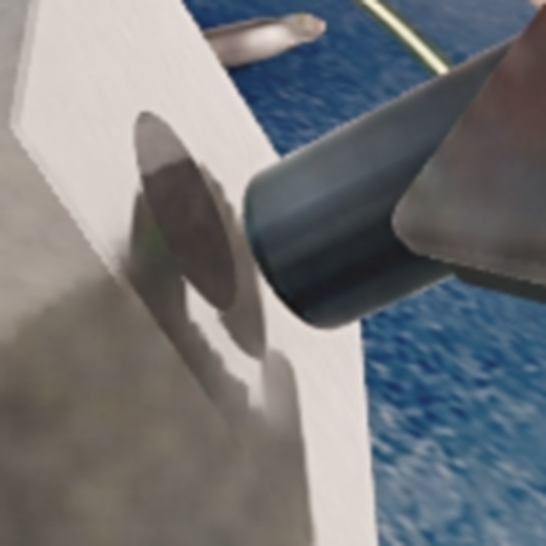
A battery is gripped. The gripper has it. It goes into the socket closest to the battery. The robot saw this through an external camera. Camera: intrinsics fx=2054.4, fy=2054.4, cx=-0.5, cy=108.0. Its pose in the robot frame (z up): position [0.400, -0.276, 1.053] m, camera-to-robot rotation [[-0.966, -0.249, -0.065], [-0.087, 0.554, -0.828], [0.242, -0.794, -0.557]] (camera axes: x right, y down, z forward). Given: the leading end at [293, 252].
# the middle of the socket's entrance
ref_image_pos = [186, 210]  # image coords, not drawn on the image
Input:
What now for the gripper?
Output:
Tilt the battery's rear end 4° down in the image and 14° away from the camera, pivoting on its leading end. Move the battery 6.4 mm up in the image and 1.3 mm towards the camera. Then push it straight in.
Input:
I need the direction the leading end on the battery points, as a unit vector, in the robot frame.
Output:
[0.54, -0.16, -0.82]
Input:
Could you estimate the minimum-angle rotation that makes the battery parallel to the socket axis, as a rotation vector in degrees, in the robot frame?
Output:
[7, -11, 7]
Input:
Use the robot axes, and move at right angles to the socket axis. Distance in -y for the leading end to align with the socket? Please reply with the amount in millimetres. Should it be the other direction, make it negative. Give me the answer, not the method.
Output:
2.5
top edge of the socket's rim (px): [144, 111]
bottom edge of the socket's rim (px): [228, 309]
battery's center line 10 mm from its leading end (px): [395, 201]
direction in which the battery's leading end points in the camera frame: [-0.71, 0.43, 0.56]
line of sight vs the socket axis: 73°
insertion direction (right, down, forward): [-0.85, 0.39, 0.35]
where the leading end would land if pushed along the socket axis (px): [221, 281]
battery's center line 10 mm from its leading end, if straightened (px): [408, 205]
